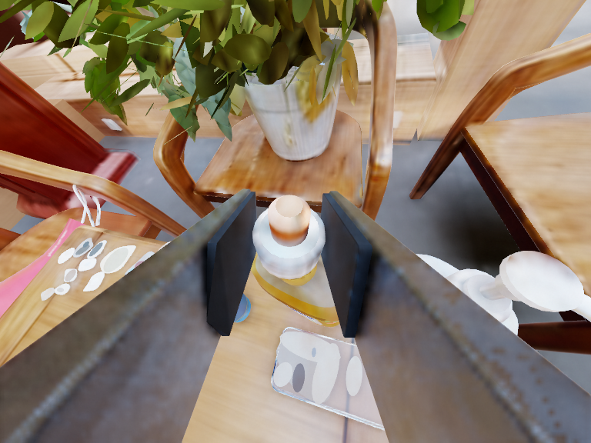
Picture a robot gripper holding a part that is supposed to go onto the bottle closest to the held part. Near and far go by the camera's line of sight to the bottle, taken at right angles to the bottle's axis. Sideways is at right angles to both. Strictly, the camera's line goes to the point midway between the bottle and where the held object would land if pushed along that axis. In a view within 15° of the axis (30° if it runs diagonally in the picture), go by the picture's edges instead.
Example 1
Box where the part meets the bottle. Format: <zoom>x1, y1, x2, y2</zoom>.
<zoom>220, 170, 360, 310</zoom>
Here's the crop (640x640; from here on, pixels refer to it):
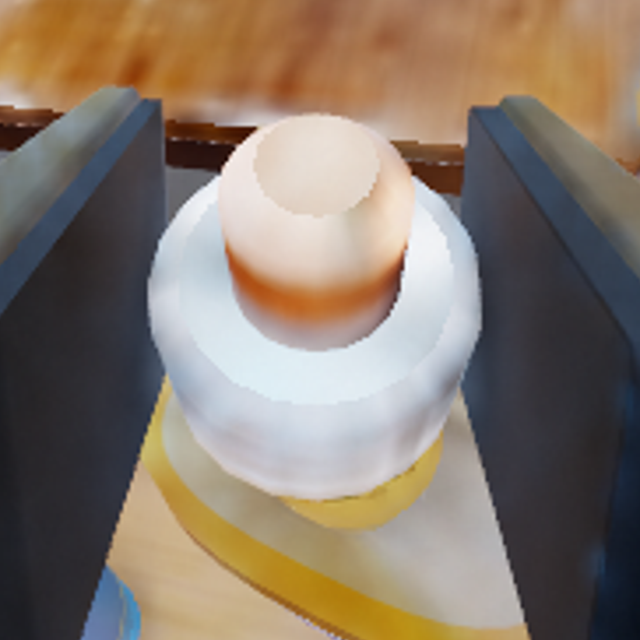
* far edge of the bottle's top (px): (294, 317)
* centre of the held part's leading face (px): (316, 356)
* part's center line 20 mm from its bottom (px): (316, 268)
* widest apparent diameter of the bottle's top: 202 px
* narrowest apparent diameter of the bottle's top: 188 px
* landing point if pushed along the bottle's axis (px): (338, 400)
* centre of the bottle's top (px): (334, 398)
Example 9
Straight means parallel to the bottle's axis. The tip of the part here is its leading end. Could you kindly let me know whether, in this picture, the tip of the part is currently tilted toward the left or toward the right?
The tip is tilted toward the left.
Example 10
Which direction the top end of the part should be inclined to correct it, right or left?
It should be inclined to the left.
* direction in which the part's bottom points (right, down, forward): [-0.03, 0.51, 0.86]
